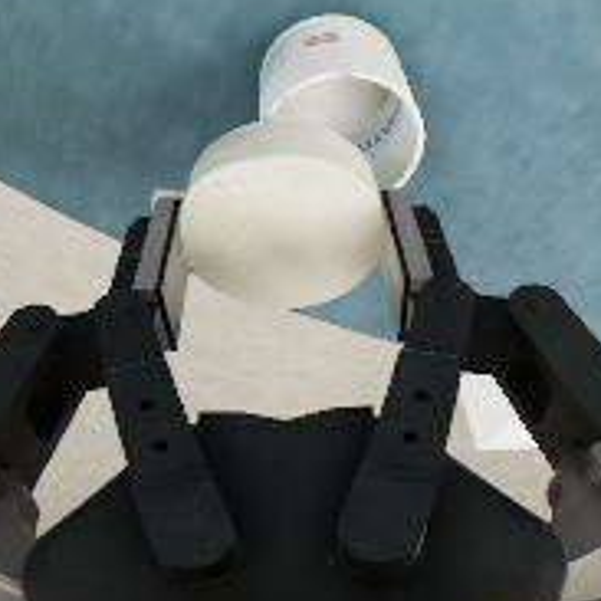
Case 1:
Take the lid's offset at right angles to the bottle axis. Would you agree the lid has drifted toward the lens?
No
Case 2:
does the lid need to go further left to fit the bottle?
no
